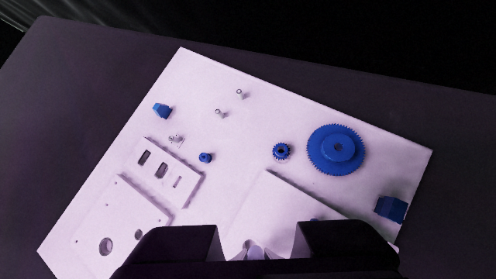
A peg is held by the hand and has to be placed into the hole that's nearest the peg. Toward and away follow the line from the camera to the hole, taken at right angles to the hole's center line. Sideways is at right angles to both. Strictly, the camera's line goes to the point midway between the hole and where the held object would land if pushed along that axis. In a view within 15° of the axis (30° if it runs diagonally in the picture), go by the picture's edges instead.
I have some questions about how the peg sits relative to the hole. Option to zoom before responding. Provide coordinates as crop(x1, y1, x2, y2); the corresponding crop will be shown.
crop(190, 179, 290, 279)
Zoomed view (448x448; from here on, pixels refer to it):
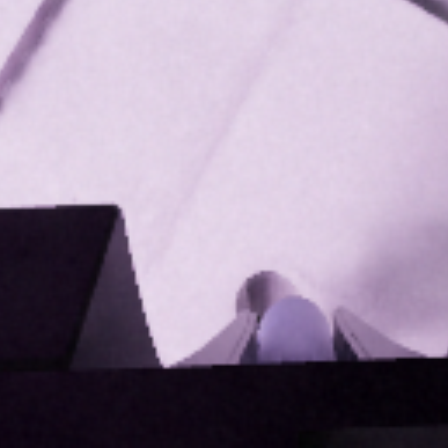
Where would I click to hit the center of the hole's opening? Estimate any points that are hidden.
(269,310)
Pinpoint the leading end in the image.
(294,338)
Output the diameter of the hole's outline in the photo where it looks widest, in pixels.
80 px
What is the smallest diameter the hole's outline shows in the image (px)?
67 px
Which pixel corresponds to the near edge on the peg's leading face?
(308,298)
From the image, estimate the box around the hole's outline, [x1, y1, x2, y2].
[235, 271, 304, 349]
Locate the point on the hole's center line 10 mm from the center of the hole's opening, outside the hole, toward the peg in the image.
(262,327)
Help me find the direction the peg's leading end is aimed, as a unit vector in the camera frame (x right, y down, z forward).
[0.03, 0.38, 0.92]
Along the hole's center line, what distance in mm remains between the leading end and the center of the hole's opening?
24.2 mm
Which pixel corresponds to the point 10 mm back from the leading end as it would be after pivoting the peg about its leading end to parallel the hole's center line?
(287,360)
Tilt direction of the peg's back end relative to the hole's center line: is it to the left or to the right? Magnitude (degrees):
right, 5 degrees
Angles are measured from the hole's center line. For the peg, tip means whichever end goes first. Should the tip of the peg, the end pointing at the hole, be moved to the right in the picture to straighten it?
Yes
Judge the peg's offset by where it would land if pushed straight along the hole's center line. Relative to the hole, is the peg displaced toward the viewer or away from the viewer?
Toward the viewer
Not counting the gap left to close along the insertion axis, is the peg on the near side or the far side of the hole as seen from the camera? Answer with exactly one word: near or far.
near
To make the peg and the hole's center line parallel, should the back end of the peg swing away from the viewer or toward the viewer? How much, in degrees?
away, 11 degrees
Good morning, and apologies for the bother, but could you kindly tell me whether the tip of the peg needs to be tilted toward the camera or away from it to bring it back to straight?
Toward
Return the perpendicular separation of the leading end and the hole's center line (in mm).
10.3 mm
